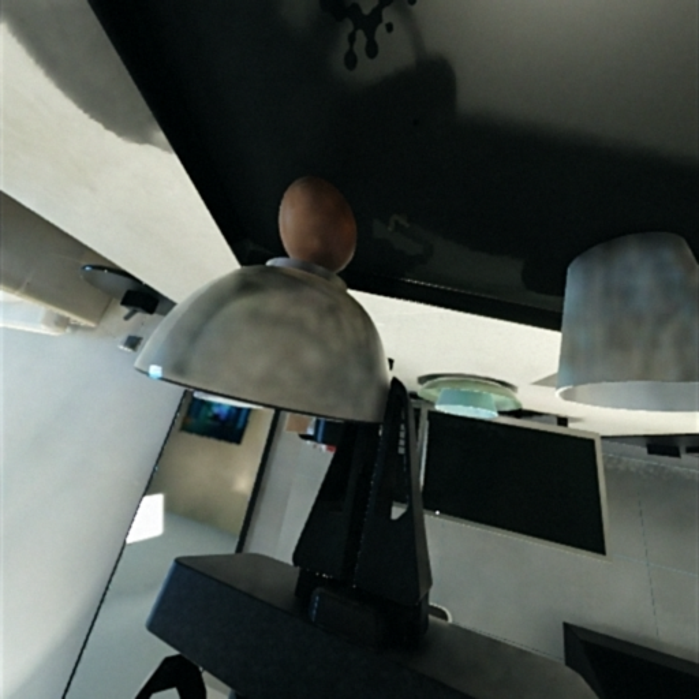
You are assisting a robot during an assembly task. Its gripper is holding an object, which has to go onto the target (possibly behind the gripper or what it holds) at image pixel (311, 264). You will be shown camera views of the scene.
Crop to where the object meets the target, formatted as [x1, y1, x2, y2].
[200, 220, 390, 410]
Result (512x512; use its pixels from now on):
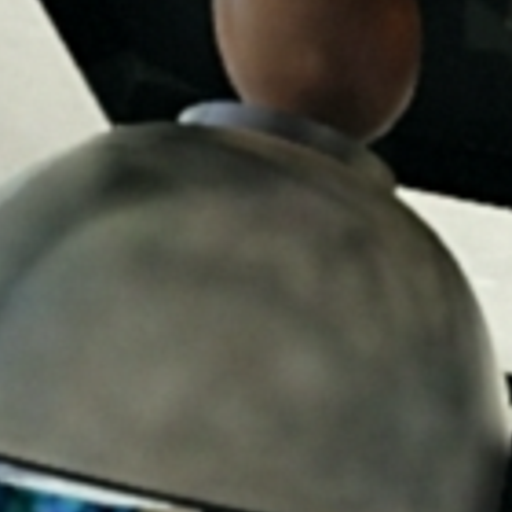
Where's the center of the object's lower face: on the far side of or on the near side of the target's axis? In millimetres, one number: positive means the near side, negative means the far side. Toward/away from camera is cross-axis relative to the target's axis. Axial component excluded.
0
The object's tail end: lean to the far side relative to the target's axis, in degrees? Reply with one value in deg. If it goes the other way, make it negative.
9.2
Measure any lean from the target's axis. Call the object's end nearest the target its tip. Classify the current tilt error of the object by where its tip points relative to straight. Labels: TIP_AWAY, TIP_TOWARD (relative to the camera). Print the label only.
TIP_TOWARD
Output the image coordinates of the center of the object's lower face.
(291, 163)
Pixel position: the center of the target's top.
(299, 121)
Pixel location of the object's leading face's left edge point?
(179, 126)
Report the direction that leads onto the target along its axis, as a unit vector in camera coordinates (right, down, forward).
[0.19, -0.93, 0.31]
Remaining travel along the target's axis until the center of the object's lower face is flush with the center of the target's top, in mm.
10 mm
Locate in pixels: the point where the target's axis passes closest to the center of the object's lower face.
(288, 161)
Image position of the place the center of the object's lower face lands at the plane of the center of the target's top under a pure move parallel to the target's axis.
(302, 123)
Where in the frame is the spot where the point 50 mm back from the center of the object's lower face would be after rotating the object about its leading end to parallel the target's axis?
(224, 396)
